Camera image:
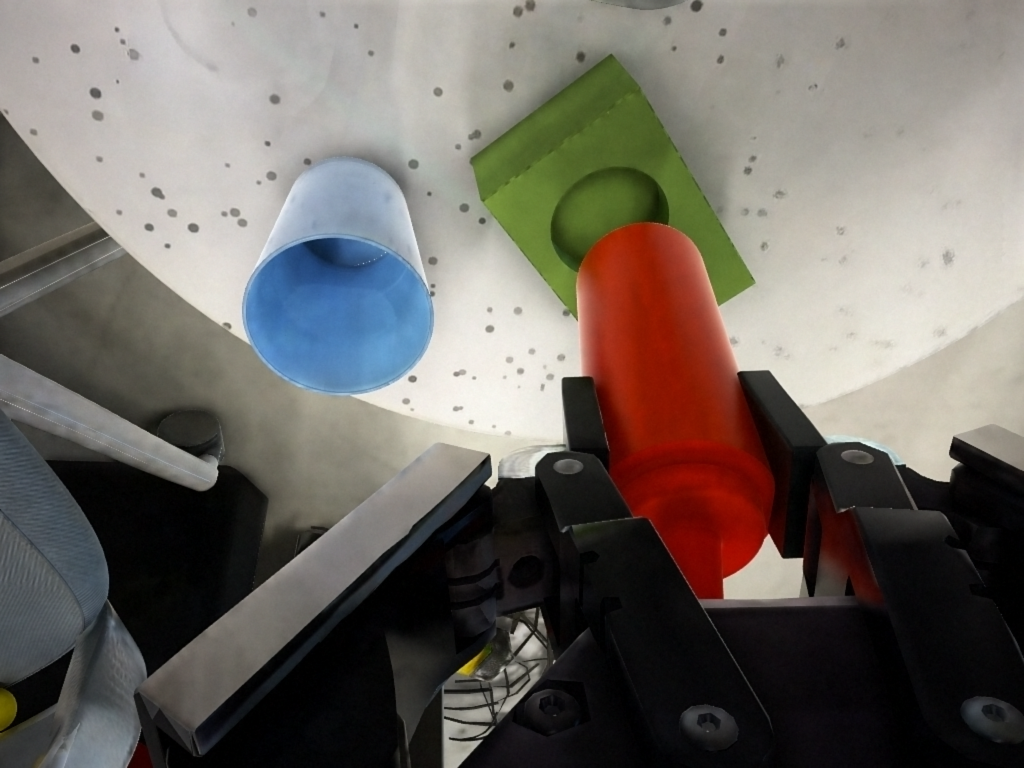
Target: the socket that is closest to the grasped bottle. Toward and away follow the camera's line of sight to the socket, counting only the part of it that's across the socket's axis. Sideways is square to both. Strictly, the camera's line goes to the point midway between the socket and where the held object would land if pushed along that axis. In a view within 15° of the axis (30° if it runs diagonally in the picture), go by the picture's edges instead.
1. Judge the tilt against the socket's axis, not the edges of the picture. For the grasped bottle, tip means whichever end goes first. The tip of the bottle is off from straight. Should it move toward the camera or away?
toward
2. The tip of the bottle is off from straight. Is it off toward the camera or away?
away
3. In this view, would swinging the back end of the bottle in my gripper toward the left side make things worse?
Yes
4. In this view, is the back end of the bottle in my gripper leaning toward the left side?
Yes
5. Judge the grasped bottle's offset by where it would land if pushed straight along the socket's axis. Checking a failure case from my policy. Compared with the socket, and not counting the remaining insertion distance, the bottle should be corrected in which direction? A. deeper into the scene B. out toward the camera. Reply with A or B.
B
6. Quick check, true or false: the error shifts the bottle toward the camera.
False
